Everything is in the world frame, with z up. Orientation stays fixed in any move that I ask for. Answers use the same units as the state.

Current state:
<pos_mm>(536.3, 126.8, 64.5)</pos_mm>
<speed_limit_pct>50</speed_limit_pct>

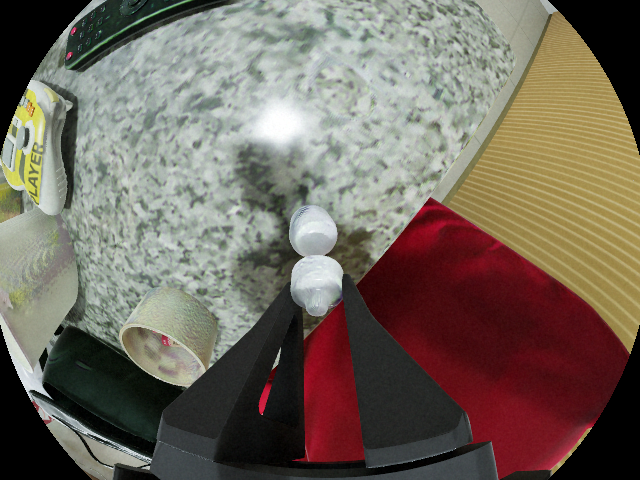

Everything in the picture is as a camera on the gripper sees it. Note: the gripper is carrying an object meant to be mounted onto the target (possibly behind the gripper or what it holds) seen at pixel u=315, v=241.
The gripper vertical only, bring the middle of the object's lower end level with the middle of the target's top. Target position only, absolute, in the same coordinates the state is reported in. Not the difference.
(536.3, 126.8, 32.1)
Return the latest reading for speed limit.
50%
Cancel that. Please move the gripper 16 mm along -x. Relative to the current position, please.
(-16.0, 0.0, 0.0)
